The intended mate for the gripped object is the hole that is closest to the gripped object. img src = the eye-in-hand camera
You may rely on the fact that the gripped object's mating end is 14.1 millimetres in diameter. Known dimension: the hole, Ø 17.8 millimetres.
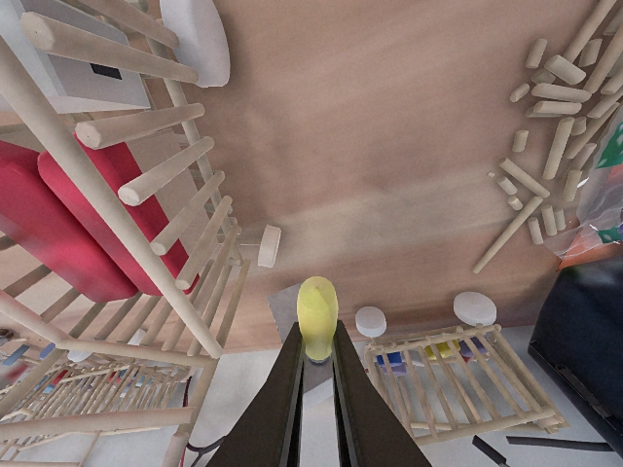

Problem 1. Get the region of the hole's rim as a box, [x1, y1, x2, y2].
[306, 338, 331, 366]

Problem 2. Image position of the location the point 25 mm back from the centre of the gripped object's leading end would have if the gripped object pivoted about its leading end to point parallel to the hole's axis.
(316, 331)

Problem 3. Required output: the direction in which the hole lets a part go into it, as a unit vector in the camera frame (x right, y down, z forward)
[0.06, 0.79, 0.61]

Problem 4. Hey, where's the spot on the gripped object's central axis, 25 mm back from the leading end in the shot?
(317, 340)

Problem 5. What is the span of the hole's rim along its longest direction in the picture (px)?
28 px

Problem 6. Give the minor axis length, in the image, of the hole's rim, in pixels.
25 px

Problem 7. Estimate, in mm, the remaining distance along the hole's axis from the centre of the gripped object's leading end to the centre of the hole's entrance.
17.7 mm

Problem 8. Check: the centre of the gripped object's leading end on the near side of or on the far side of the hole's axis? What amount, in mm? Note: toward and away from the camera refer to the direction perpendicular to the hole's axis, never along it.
Near side, 6.2 mm

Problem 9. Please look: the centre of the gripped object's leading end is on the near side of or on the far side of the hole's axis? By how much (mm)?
Near side, 6.2 mm

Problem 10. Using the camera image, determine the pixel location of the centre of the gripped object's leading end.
(318, 350)

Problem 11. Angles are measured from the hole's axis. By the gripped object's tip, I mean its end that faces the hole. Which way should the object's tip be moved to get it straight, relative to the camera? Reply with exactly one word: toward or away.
toward

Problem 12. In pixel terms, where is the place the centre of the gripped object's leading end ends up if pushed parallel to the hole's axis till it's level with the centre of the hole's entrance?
(319, 361)

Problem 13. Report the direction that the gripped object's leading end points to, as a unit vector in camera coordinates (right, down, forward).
[0.04, 0.66, 0.75]

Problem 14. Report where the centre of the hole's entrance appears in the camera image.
(318, 351)
